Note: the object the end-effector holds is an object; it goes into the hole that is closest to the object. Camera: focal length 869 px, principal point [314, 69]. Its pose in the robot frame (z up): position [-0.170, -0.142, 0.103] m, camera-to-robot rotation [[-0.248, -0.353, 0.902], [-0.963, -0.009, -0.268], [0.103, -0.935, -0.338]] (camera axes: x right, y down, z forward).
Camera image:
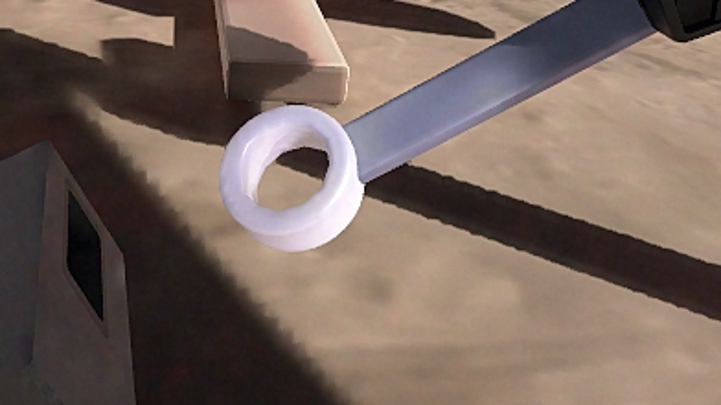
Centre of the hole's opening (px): [85, 251]
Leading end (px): [229, 211]
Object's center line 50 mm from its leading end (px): [571, 29]
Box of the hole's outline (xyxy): [66, 187, 103, 324]
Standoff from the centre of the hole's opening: 18 mm
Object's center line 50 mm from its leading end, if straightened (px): [574, 34]
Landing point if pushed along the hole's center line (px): [102, 275]

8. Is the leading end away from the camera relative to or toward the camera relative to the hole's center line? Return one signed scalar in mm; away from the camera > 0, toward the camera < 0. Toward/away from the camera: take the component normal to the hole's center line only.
3

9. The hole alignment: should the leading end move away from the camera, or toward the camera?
Toward

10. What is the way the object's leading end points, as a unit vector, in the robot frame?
[-0.01, 0.87, -0.50]

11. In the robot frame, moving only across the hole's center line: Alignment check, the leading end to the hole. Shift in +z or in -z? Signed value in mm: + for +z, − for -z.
4

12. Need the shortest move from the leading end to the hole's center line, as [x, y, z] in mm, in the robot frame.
[-0.5, 2.2, 3.9]

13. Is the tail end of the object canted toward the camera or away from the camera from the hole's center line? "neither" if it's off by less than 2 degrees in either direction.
neither

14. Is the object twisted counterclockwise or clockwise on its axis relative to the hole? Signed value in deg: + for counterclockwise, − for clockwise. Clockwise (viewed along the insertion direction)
29

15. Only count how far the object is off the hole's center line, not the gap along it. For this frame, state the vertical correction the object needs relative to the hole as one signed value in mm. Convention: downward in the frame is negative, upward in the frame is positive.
+4 mm

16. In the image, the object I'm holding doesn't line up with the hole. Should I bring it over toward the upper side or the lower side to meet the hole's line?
upper

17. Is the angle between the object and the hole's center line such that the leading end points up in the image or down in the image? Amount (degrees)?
Down, 1 degree

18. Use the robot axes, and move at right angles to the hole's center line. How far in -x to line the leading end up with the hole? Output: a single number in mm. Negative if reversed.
1

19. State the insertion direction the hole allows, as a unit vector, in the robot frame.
[0.00, 0.87, -0.49]
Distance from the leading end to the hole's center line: 5 mm
